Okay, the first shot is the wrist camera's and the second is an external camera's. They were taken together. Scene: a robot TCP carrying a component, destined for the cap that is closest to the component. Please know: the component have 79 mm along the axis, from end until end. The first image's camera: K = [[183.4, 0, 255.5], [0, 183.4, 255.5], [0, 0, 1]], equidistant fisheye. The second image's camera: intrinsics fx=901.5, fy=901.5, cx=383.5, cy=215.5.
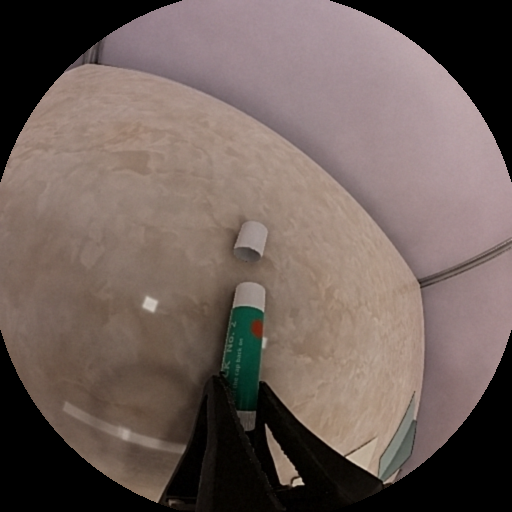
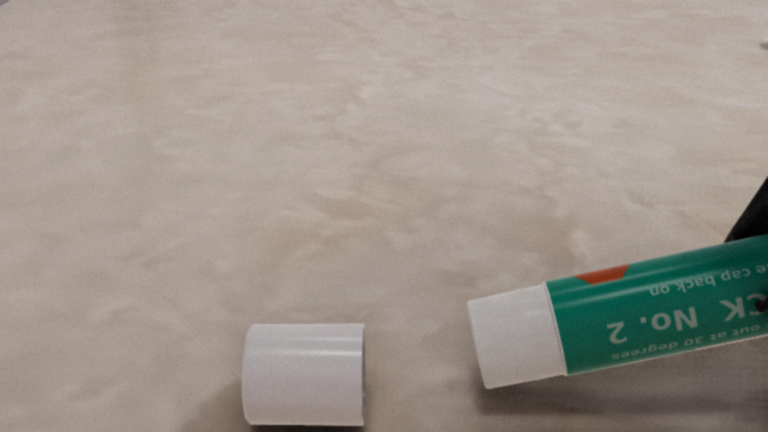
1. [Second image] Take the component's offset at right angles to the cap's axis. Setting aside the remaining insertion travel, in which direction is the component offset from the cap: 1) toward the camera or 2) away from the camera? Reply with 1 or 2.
2
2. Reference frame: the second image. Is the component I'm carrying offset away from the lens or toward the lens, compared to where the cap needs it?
It's offset away from the lens.
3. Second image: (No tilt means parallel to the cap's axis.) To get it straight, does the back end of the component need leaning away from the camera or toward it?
Away from the camera
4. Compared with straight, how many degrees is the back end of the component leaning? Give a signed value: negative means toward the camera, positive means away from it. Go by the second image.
-8°
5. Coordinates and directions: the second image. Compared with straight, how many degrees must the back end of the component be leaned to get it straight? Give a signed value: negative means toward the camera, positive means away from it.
+8°
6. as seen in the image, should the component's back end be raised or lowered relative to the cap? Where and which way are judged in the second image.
it should be lowered.
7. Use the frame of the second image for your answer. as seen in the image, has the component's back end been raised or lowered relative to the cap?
it's been raised.
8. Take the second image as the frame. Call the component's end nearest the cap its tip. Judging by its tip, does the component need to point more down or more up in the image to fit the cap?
up
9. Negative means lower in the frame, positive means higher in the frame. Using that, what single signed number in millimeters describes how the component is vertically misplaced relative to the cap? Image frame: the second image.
+5.7 mm
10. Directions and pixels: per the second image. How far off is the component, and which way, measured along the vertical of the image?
5.7 mm toward the top
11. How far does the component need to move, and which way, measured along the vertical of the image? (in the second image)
5.7 mm toward the bottom
